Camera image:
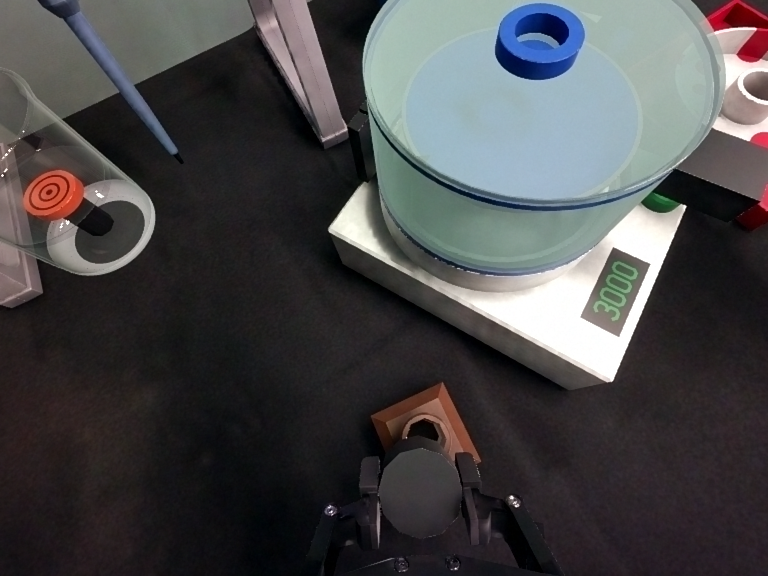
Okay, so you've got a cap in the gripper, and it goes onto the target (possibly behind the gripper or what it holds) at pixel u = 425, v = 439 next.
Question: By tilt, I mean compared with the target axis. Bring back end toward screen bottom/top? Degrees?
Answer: Toward screen top, 11°
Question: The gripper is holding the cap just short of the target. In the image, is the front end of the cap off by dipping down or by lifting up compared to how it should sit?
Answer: up
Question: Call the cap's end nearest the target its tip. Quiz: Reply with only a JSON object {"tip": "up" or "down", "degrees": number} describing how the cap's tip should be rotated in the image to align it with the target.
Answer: {"tip": "down", "degrees": 11}
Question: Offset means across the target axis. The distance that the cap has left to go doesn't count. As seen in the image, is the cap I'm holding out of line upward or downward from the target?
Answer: downward
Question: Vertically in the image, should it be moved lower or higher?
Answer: Higher
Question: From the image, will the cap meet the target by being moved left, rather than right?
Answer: No
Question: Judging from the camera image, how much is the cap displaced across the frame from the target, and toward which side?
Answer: 4.6 mm toward the left
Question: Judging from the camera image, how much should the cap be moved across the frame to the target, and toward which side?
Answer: 4.6 mm toward the right
